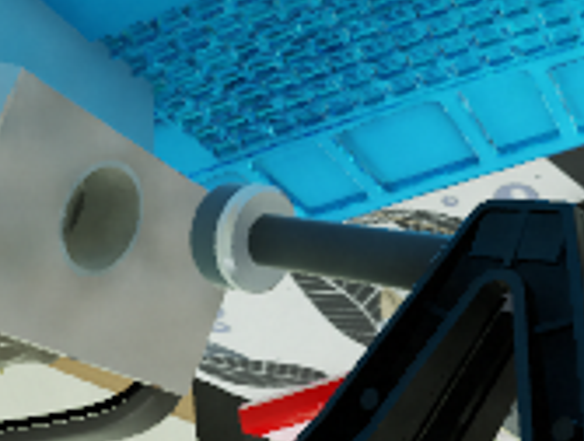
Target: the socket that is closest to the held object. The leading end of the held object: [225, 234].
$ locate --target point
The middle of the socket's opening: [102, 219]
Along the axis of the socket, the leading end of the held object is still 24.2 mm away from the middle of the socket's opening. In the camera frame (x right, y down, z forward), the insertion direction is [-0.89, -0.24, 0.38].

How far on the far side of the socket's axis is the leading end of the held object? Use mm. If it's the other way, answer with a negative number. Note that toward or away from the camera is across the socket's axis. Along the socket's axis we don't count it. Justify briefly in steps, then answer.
Leading end at [225, 234], socket at [102, 219]
Gap along the axis ≈ 24.2 mm
Pushed straight in, it lands at [120, 201]
Its miss has a component of 12.1 px to the far side
Scale that way ≈ 3.87 px/mm
Offset = 12.1 / 3.87 = 3.1 mm
Final answer: +3.1
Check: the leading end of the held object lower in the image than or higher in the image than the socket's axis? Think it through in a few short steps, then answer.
Leading end at [225, 234], socket at [102, 219]
Gap along the axis ≈ 24.2 mm
Pushed straight in, it lands at [120, 201]
Its miss has a component of 22.4 px toward the top of the picture
Scale that way ≈ 5.79 px/mm
Offset = 22.4 / 5.79 = 3.9 mm
Final answer: higher
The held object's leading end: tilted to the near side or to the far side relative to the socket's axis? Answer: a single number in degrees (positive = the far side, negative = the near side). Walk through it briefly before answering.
Leading end at [225, 234]
30 mm back along its center line: [372, 255]
If it were straight, that would be at [384, 282]
The difference has a component of 15.2 px to the near side
At about 3.2 px/mm, that's 15.2 / 3.2 = 4.7 mm
Its rear end leans asin(4.7 / 30) = 9° that way, so its leading end points to the far side
Final answer: +9
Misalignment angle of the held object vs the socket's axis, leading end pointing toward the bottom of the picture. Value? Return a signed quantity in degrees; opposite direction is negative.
+6
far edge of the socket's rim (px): [136, 229]
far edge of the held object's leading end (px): [260, 245]
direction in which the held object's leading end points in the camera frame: [-0.85, -0.10, 0.51]
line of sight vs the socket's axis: 47°
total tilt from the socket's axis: 11°
